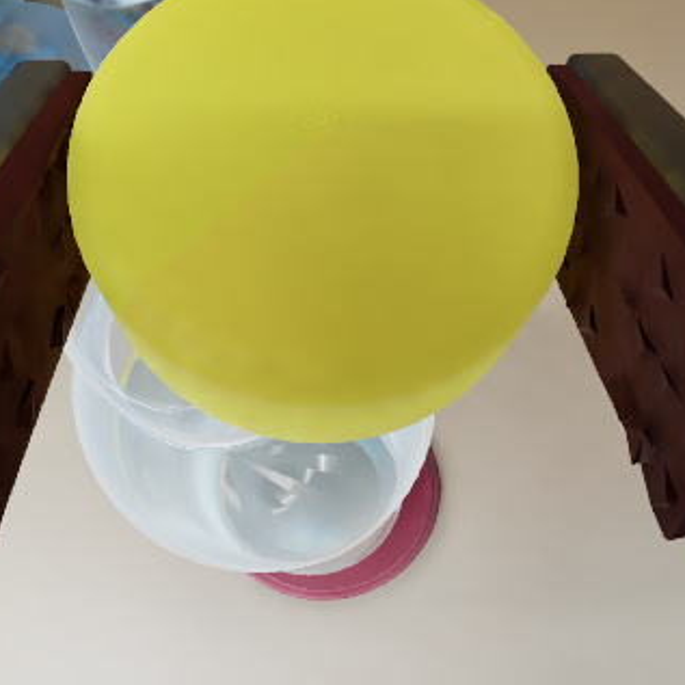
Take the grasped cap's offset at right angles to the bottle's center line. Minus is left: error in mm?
15.3 mm
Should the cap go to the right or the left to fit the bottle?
It should go to the left.
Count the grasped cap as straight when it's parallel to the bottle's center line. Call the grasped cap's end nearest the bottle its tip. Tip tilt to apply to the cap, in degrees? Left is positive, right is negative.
-4°
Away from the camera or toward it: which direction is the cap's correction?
Away from the camera.
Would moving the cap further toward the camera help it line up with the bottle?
No
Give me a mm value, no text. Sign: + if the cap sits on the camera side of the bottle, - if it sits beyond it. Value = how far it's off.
11.5
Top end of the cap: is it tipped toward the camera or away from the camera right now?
toward
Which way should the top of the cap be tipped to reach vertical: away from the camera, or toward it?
away
